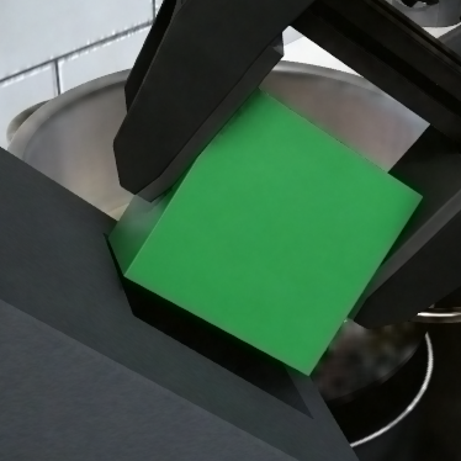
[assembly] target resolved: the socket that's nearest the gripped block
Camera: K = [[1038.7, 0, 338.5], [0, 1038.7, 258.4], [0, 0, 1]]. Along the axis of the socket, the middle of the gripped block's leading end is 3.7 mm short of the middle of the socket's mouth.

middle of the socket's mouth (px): [207, 325]
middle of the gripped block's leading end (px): [205, 306]
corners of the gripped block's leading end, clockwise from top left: [107, 238], [272, 329], [309, 377], [123, 276]
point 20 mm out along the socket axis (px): [277, 243]
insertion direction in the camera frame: [-0.65, 0.75, 0.14]
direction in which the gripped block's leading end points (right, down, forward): [-0.54, 0.84, 0.06]
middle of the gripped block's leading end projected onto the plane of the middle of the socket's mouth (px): [192, 321]
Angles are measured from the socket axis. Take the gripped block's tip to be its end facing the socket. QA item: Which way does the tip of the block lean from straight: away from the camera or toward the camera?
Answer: The tip leans 5° toward the camera.
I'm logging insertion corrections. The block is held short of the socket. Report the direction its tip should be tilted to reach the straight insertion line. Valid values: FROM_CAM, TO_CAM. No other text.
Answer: FROM_CAM
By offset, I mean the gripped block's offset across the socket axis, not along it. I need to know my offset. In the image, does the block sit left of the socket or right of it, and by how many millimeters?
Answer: Left of it, 2.6 mm
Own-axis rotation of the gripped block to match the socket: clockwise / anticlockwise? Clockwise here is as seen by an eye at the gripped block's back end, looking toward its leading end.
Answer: anticlockwise
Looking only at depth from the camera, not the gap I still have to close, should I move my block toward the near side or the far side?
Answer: Toward the far side.
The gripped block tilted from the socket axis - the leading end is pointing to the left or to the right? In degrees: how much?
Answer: 8° right
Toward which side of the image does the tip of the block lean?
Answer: Right
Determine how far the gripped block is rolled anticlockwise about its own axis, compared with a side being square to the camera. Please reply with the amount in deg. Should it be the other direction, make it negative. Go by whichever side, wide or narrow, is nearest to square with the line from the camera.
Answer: 18
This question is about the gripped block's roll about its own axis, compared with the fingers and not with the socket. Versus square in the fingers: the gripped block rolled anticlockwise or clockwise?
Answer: clockwise
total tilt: 10°
